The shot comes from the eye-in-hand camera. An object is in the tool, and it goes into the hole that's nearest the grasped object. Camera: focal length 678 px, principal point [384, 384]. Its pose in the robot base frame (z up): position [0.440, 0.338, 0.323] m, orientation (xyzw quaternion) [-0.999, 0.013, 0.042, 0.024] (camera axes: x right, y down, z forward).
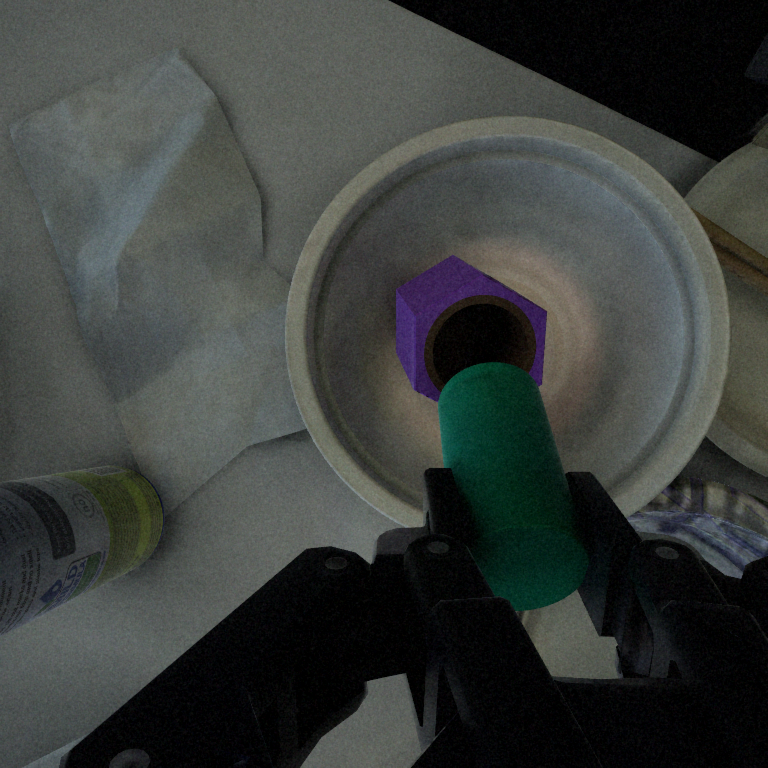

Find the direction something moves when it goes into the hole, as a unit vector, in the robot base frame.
[-0.18, 0.36, -0.91]
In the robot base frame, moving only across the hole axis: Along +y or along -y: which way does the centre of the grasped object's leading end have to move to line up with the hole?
+y
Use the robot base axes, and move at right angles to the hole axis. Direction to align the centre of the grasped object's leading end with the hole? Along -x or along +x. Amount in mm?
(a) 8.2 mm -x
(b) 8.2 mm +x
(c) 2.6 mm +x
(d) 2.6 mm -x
c
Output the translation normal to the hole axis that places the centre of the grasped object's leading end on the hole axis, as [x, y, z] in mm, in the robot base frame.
[2.6, 9.1, 3.1]
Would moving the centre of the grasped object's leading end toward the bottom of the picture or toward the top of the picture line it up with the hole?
up
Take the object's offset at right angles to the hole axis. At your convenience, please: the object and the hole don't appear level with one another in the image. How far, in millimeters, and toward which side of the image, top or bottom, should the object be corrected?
Toward the top, 9.8 mm
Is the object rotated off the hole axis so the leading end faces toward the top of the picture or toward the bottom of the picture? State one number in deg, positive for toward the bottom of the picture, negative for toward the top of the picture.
-18
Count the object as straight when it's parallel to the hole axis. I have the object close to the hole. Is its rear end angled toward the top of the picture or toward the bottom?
Bottom
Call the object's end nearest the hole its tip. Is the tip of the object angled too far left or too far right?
Too far right
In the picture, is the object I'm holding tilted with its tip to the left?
No
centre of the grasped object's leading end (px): [488, 403]
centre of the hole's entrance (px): [480, 351]
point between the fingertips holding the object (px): [504, 505]
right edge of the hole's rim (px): [527, 350]
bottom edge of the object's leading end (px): [484, 441]
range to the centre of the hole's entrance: 21.4 cm
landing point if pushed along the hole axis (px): [472, 381]
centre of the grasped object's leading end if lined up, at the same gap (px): [497, 370]
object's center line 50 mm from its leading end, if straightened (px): [547, 481]
